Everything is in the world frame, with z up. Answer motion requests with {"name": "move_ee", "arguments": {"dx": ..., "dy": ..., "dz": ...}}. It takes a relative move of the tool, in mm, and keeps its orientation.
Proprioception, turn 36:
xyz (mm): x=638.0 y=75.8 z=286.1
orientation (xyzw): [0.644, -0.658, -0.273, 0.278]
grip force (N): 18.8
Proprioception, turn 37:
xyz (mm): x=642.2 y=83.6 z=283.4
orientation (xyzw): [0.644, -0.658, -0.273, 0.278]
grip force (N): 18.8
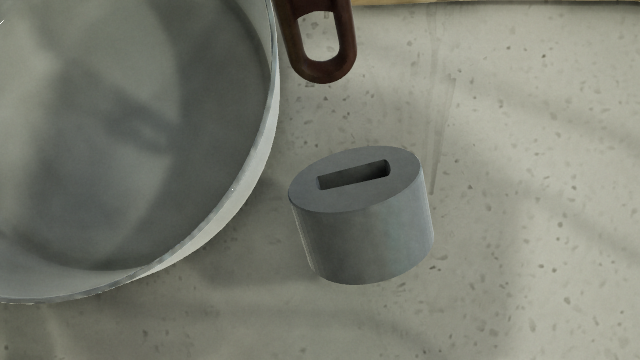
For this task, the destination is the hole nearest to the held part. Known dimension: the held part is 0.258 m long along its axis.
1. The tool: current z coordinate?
283.4
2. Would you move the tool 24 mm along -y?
{"name": "move_ee", "arguments": {"dx": 0.0, "dy": -24.0, "dz": 0.0}}
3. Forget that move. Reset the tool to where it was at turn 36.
{"name": "move_ee", "arguments": {"dx": -4.2, "dy": -7.8, "dz": 2.7}}
